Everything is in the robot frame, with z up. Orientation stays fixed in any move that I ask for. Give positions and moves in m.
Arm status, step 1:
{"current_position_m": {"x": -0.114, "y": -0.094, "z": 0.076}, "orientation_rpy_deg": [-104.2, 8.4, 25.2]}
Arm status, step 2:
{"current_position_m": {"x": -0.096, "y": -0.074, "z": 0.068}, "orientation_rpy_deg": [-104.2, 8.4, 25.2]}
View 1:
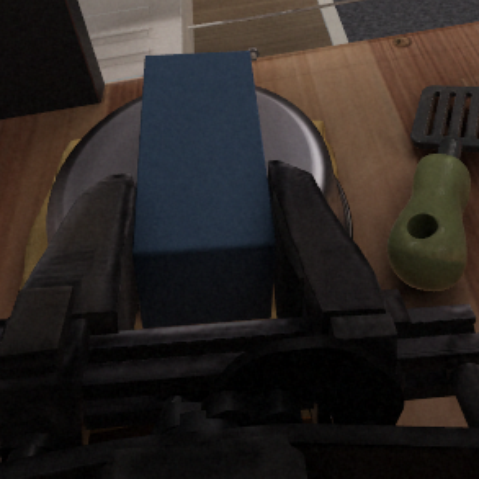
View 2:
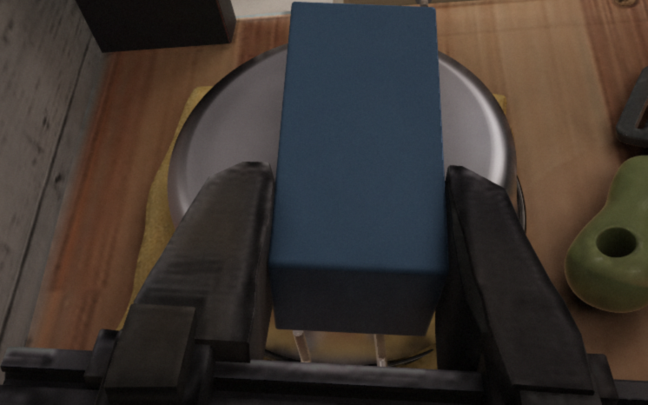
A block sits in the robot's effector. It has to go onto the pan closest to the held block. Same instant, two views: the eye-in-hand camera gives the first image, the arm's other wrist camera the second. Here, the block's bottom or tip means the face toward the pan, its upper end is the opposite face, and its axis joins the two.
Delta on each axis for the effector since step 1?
{"x": 0.018, "y": 0.020, "z": -0.008}
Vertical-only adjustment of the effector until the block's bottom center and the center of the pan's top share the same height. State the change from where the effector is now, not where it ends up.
{"x": 0.000, "y": 0.000, "z": -0.012}
